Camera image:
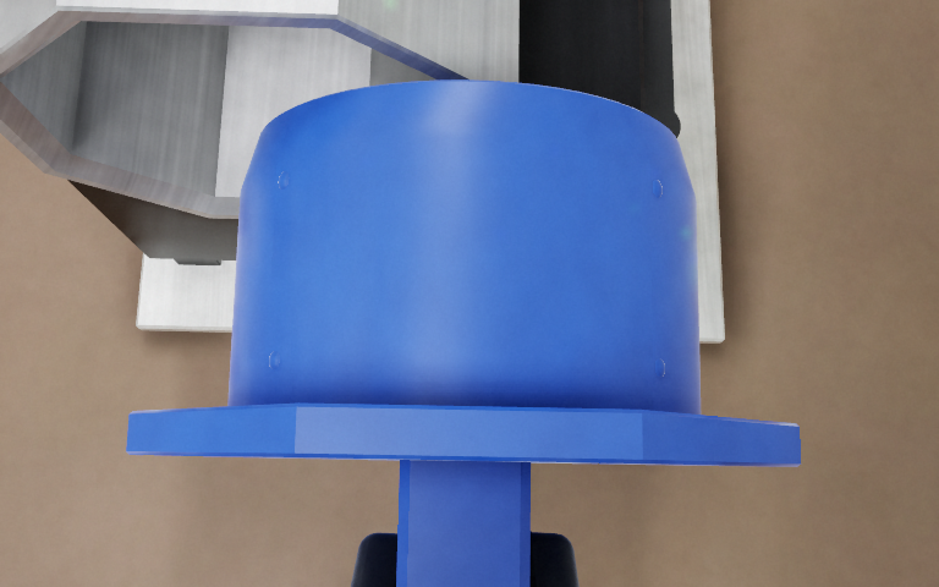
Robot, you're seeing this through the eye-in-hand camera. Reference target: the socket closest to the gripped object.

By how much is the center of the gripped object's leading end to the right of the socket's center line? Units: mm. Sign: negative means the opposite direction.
23.7
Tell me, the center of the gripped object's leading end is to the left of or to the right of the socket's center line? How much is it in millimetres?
23.7 mm right
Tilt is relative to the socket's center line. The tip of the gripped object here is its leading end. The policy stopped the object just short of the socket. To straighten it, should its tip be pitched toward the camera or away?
Its tip should be pitched away from the camera.
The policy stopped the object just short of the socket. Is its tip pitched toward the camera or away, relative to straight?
Its tip is pitched toward the camera.
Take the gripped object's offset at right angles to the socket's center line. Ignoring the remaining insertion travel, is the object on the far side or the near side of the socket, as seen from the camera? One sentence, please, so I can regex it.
It is on the near side.
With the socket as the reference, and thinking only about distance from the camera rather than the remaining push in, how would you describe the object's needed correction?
Further from the camera
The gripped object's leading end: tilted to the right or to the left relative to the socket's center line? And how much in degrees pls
0 deg
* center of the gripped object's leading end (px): [469, 157]
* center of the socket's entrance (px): [257, 142]
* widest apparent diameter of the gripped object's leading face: 427 px
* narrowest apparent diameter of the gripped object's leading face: 133 px
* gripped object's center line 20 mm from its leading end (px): [465, 337]
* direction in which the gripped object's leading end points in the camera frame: [0.02, -0.99, 0.17]
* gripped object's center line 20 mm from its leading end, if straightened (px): [465, 335]
